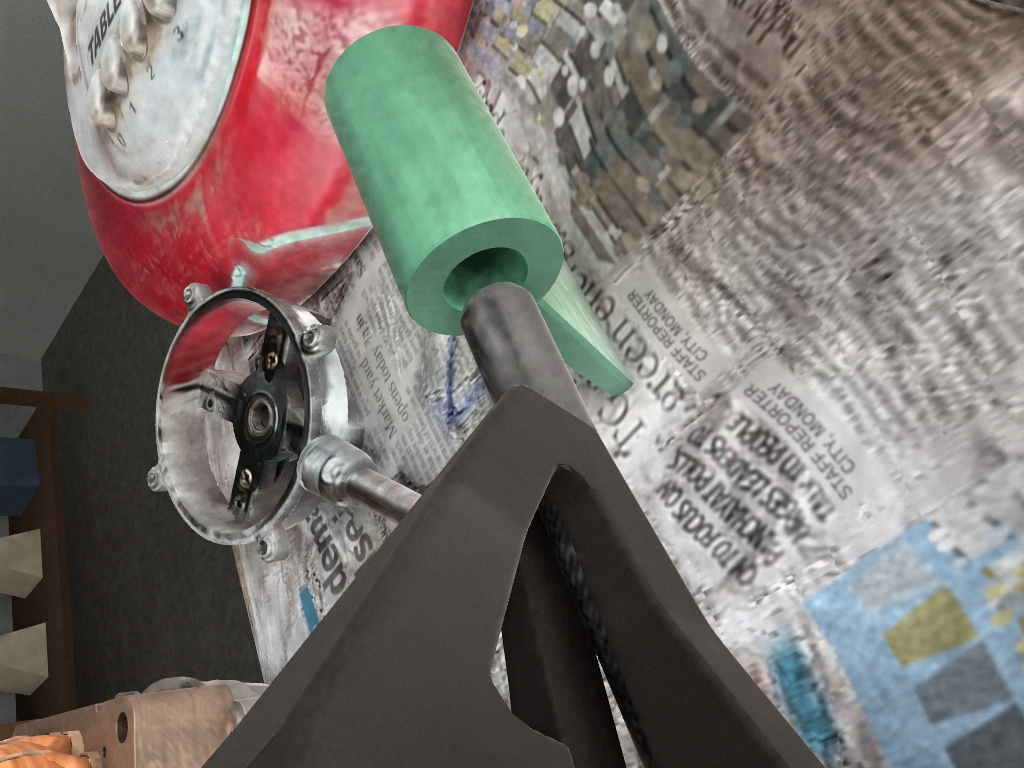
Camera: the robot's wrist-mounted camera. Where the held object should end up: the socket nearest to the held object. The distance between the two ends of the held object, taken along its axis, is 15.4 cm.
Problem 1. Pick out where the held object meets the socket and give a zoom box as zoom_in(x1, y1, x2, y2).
zoom_in(370, 160, 610, 400)
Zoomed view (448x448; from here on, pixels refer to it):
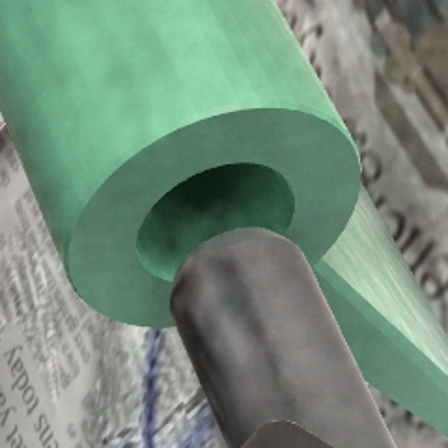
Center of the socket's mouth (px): [217, 225]
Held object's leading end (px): [229, 264]
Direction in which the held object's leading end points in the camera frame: [-0.36, -0.82, 0.45]
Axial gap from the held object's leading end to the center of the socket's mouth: 6.0 mm
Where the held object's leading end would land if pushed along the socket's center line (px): [205, 214]

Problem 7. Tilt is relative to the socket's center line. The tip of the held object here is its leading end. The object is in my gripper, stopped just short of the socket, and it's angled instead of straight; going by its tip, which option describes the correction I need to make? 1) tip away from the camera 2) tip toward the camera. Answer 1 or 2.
1

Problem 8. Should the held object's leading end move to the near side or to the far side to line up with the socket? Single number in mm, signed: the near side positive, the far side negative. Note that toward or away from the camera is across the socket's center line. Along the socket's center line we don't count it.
-2.2
